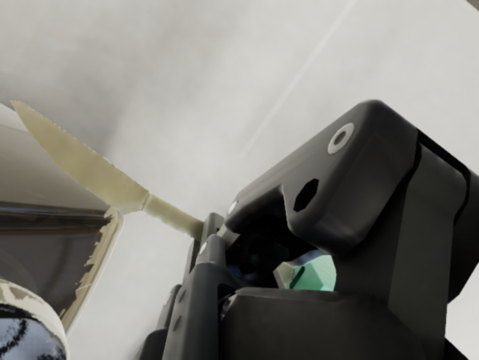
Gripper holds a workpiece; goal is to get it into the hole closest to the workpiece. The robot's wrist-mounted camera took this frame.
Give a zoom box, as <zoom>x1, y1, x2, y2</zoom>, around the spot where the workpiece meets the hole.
<zoom>240, 240, 340, 340</zoom>
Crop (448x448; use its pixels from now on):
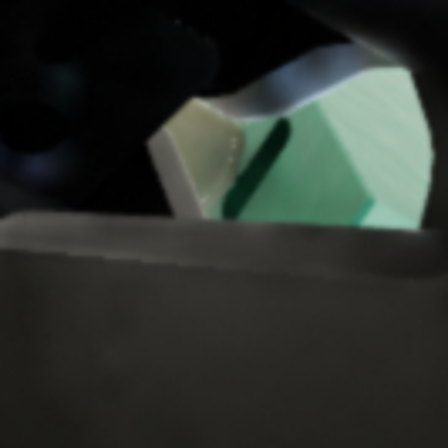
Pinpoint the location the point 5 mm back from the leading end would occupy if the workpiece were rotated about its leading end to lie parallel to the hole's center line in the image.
(195, 157)
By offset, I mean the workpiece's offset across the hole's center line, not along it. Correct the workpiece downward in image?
No
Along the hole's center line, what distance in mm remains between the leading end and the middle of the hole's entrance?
1 mm
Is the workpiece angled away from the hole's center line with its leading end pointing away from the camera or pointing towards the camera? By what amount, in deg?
7° away
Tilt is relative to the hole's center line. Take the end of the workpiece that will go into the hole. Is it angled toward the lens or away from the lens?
Away from the lens
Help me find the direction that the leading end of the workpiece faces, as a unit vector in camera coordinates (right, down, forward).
[0.83, 0.52, 0.20]
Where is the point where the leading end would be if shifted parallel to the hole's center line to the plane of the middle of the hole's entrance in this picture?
(242, 183)
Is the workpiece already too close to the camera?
No
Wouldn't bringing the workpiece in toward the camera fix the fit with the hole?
Yes
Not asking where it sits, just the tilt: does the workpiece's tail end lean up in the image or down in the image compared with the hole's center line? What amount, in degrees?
0°
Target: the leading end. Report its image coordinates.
(232, 177)
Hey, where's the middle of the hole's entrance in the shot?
(255, 171)
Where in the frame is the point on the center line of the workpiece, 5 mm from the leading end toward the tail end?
(197, 158)
